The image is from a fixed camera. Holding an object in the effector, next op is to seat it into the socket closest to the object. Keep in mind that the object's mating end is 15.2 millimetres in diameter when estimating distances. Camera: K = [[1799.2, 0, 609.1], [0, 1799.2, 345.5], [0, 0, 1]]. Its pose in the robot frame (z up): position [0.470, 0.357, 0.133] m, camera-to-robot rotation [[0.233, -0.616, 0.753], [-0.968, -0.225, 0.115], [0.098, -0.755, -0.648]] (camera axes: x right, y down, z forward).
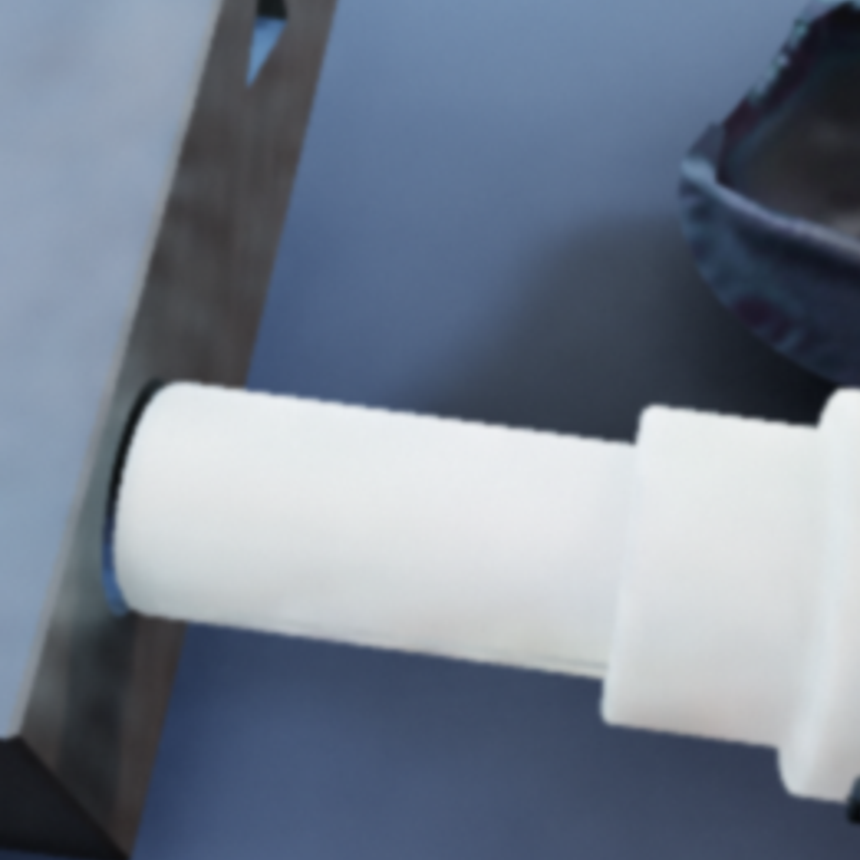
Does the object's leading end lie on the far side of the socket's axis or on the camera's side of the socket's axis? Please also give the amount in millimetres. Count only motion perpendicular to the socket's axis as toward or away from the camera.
Camera's side, 5.5 mm

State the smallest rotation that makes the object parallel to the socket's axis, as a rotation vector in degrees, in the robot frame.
[0, 0, 0]

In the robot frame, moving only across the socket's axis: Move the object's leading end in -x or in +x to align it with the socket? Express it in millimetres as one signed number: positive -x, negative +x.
-3.7

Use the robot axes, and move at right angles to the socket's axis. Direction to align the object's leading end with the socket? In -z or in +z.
-z

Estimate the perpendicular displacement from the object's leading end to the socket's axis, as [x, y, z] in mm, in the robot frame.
[3.7, 0.5, -4.1]
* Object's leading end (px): [145, 495]
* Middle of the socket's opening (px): [140, 496]
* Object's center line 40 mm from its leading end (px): [744, 578]
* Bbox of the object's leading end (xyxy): [109, 380, 177, 611]
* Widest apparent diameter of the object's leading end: 234 px
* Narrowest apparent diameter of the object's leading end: 57 px
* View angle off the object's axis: 76 degrees
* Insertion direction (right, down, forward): [-0.99, -0.13, 0.01]
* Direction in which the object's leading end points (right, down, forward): [-0.99, -0.14, 0.00]
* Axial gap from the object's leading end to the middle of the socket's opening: 1.7 mm
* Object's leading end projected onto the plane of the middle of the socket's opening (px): [119, 492]
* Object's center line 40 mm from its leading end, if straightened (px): [744, 576]
